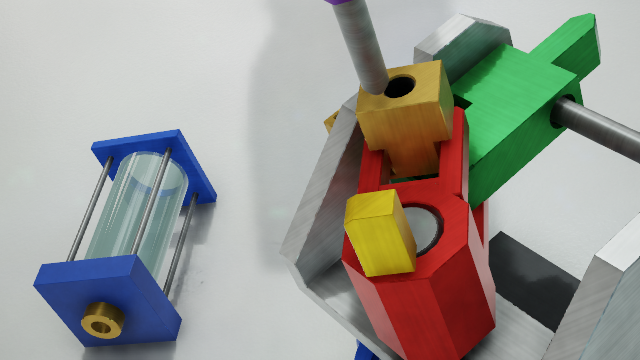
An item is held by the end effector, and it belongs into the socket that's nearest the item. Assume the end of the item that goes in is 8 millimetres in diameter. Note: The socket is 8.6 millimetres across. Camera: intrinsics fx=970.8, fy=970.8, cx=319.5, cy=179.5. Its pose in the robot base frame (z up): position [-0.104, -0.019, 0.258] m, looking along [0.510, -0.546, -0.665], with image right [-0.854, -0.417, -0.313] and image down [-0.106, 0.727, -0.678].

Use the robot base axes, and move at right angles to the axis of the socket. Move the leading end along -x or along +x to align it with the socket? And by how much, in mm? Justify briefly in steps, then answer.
Move right ≈ 5.8 mm, along [-0.81, -0.58, 0.00]
Move farther from the camera ≈ 2.0 mm, along [0.58, -0.81, 0.00]
x: 5.8 × -0.81 + 2.0 × 0.58 = -3.5 mm
Final answer: -x, 3.5 mm

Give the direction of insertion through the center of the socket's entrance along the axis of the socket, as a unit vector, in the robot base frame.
[0.00, 0.00, -1.00]

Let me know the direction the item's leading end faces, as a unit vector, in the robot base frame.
[0.23, -0.30, -0.93]

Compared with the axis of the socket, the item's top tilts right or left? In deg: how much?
Right, 1 degree

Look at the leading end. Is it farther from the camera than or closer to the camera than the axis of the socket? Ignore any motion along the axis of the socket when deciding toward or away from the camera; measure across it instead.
Closer

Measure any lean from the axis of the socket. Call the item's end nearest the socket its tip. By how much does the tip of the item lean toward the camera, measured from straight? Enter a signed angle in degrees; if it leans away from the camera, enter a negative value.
-22°
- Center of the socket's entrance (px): (398, 86)
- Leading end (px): (377, 87)
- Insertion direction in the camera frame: [0.31, 0.68, 0.66]
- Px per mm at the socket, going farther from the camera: 2.2
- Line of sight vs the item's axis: 30 degrees
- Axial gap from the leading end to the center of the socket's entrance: 3.7 mm
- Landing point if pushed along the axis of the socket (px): (380, 97)
